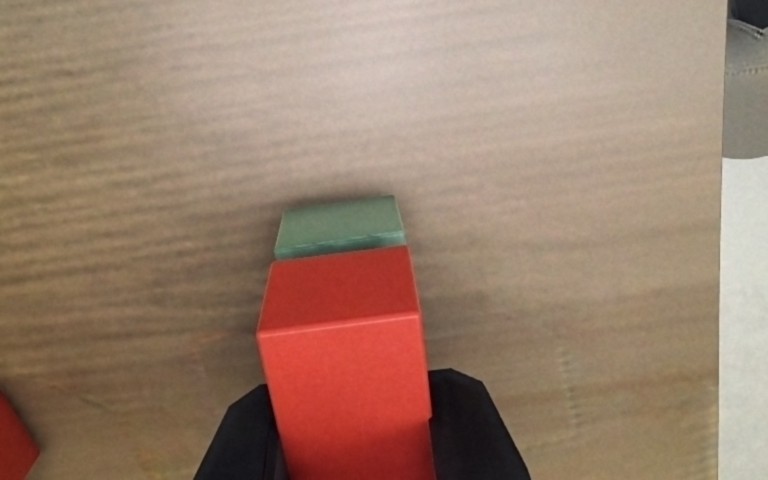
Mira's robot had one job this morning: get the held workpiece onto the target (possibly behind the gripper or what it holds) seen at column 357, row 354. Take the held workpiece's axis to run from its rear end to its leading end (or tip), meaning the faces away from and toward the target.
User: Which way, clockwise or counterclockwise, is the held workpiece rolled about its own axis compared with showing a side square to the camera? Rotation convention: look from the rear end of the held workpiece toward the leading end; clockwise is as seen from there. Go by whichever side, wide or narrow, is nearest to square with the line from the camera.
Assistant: Counterclockwise
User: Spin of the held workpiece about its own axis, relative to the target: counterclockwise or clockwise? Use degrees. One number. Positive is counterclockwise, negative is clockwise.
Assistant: 0
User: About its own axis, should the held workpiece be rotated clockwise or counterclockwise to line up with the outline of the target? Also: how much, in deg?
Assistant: 0°
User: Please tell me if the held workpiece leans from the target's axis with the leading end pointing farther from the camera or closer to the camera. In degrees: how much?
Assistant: Closer, 5°
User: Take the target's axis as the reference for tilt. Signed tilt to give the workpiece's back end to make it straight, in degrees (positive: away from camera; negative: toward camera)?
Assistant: -5°
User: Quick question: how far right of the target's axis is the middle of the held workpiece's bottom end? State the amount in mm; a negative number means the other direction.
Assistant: -0.1
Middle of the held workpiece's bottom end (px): (357, 366)
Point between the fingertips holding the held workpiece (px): (360, 418)
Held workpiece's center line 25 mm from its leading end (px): (359, 437)
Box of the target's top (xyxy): [271, 229, 433, 465]
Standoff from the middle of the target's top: 5.7 mm
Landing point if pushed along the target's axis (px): (357, 354)
